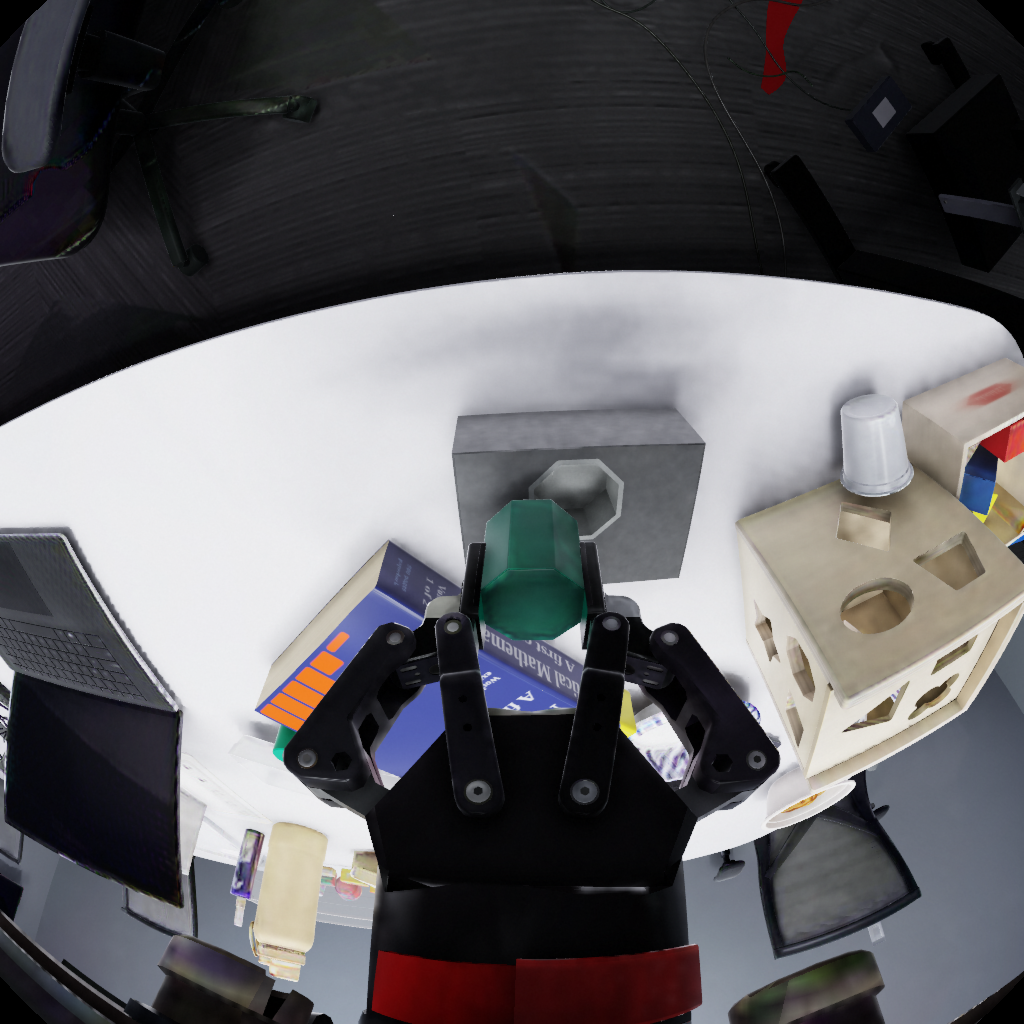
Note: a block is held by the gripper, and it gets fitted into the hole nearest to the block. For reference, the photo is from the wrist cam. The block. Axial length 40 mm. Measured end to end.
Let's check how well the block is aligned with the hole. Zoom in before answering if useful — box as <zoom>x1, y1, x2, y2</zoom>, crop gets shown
<zoom>400, 400, 670, 670</zoom>
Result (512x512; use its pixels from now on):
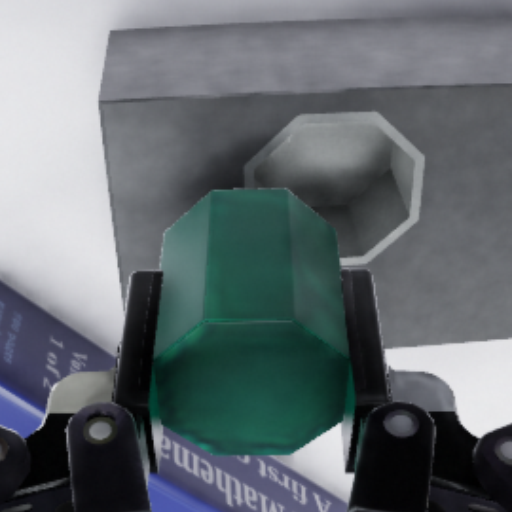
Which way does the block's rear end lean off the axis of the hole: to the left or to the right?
left
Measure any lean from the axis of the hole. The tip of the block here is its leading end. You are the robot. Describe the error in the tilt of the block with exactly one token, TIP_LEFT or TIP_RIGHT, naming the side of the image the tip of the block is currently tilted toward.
TIP_RIGHT
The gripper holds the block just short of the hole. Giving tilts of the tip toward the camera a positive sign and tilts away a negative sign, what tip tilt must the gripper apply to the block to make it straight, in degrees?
-2°
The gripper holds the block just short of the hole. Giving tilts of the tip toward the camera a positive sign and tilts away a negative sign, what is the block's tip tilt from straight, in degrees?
+2°
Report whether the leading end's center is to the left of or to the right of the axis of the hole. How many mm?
left, 21.9 mm
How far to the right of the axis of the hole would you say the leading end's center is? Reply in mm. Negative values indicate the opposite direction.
-21.9
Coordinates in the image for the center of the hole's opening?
[335, 193]
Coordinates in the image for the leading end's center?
[250, 257]
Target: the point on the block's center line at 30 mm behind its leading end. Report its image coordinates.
[252, 355]
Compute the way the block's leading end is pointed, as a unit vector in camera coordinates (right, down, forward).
[0.02, -0.59, 0.80]
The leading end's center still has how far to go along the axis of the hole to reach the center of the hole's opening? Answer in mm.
23.0 mm
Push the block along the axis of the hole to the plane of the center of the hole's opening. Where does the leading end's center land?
[243, 200]
